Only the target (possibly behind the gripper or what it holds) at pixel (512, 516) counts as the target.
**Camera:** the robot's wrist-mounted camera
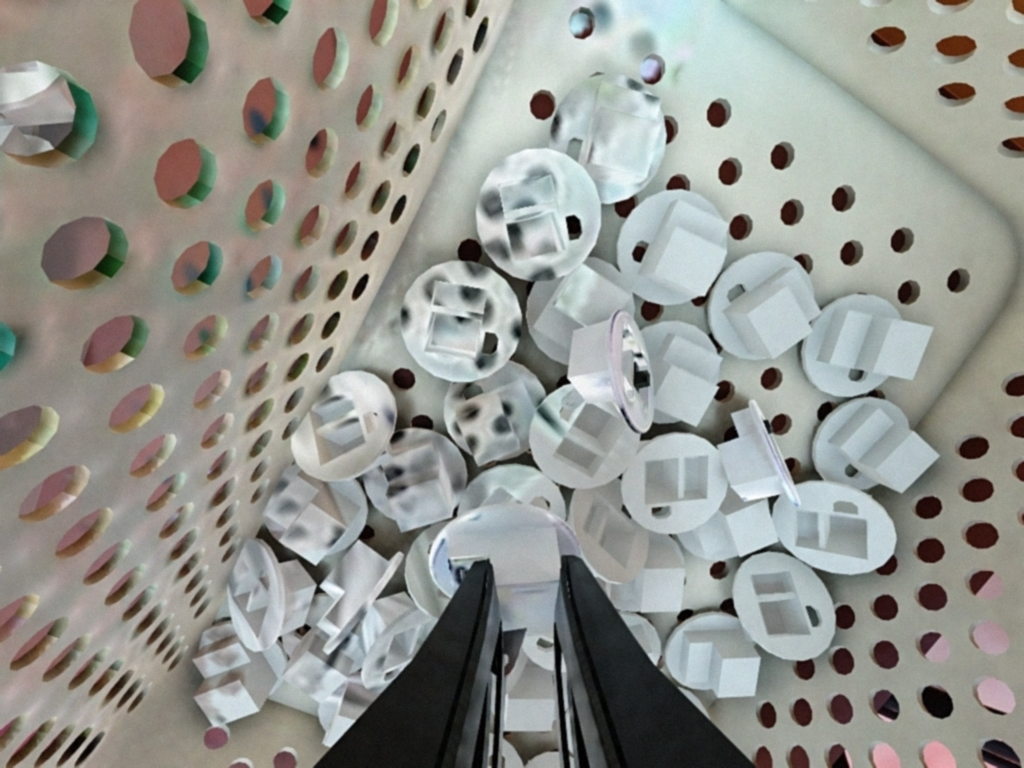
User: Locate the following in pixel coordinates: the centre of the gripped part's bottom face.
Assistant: x=504, y=553
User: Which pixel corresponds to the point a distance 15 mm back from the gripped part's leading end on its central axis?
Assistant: x=508, y=615
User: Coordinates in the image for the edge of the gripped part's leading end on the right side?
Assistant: x=577, y=546
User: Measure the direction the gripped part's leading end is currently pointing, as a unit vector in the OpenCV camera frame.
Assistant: [-0.07, -0.48, 0.88]
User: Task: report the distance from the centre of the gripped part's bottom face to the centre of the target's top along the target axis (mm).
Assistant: 34.9
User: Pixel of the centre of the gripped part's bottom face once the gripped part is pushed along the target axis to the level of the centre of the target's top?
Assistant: x=499, y=485
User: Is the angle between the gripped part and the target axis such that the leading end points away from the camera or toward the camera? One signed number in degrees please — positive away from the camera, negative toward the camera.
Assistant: -15
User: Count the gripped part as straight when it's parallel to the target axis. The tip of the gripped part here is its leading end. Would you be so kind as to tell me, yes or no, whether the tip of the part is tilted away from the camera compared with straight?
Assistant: No
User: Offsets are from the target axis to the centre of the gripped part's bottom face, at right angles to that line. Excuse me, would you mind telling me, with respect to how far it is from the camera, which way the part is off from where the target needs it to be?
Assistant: Too near the camera
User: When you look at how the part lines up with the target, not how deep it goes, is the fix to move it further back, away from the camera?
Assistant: Yes
